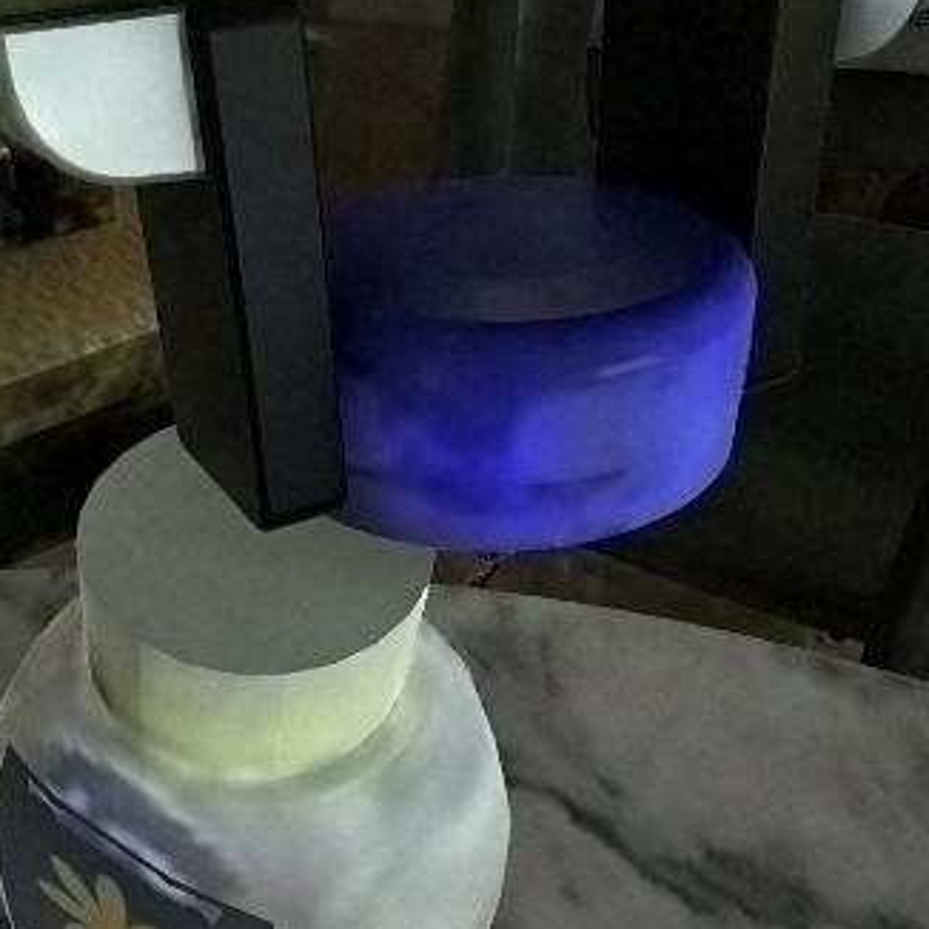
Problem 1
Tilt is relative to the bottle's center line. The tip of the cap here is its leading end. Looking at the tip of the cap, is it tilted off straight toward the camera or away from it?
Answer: Toward
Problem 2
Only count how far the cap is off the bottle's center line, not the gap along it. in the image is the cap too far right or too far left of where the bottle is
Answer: too far right
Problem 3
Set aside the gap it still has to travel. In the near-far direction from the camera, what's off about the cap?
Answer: It's too near the camera.
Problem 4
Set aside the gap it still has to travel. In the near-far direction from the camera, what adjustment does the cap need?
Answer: Move it farther from the camera.
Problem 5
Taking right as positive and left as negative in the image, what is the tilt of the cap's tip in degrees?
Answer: 10°
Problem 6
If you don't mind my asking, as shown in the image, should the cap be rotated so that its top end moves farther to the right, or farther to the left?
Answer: Its top end should move 10° farther to the right.
